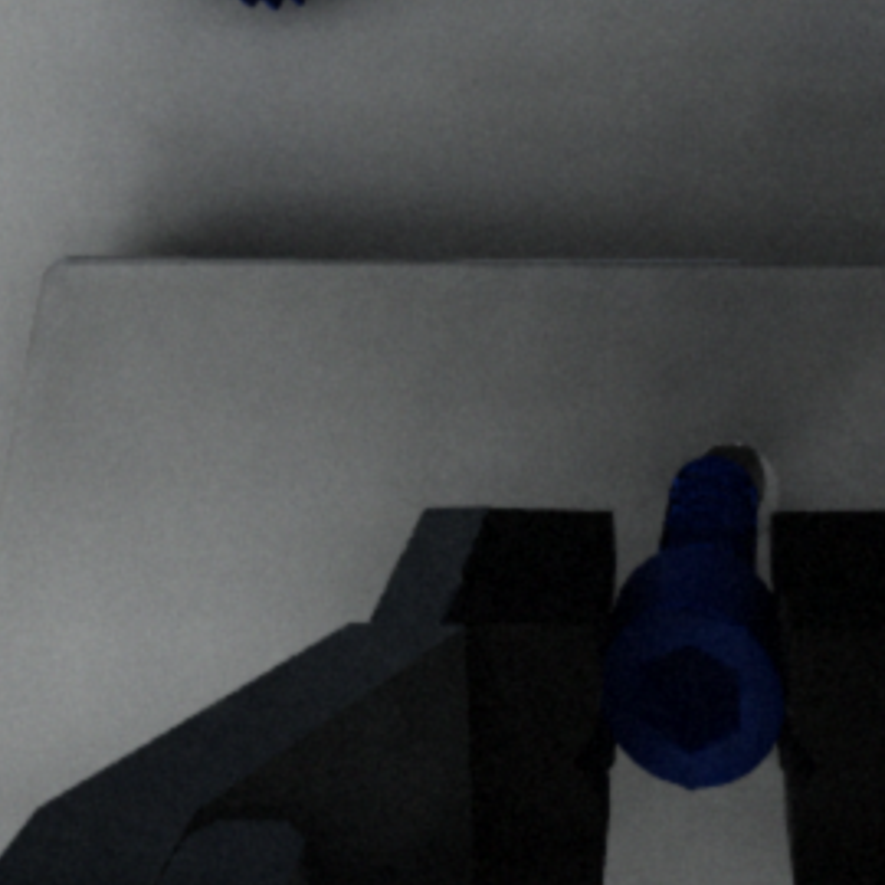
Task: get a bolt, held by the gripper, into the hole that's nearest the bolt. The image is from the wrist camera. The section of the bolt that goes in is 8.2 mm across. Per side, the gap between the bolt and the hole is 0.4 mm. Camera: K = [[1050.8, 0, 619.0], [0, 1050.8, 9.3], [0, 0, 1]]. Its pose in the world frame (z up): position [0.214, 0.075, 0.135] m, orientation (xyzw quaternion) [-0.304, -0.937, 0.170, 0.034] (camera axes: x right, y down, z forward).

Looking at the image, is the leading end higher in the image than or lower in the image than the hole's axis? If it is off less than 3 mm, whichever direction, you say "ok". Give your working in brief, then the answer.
Leading end at (714, 495), hole at (733, 492)
Gap along the axis ≈ 6.5 mm
Pushed straight in, it lands at (711, 489)
Its miss has a component of 2.8 px up in the image
Scale that way ≈ 11.0 px/mm
Offset = 2.8 / 11.0 = 0.3 mm
Answer: ok
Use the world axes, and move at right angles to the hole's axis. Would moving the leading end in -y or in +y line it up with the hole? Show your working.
Move right ≈ 2.2 mm, along [-0.81, 0.58, 0.00]
Move down in the image ≈ 0.3 mm, along [0.58, 0.81, 0.00]
y: 2.2 × 0.58 + 0.3 × 0.81 = 1.5 mm
Answer: +y
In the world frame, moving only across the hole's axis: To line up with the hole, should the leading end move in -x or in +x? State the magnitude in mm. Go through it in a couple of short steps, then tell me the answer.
Move right ≈ 2.2 mm, along [-0.81, 0.58, 0.00]
Move down in the image ≈ 0.3 mm, along [0.58, 0.81, 0.00]
x: 2.2 × -0.81 + 0.3 × 0.58 = -1.6 mm
Answer: 1.6 mm -x
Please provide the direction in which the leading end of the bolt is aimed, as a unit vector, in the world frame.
[-0.30, -0.24, -0.92]
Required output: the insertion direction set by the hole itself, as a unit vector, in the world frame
[0.00, 0.00, -1.00]
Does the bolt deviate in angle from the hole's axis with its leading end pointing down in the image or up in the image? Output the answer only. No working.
up
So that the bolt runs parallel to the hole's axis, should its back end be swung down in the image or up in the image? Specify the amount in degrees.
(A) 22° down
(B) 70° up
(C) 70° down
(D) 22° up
D
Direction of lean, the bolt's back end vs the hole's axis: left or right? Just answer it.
left
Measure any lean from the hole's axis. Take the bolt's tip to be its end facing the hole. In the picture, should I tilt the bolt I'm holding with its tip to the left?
Yes
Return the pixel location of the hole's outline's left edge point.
(687, 492)
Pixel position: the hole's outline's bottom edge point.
(734, 543)
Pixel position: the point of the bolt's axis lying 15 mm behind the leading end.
(703, 588)
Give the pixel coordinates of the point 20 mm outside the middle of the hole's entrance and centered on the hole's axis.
(748, 515)
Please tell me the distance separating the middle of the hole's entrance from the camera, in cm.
11.6 cm
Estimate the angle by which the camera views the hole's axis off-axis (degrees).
6
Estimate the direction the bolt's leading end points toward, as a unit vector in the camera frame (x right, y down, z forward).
[0.15, -0.03, 0.99]
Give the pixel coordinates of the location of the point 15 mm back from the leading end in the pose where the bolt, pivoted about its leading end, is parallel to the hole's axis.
(722, 513)
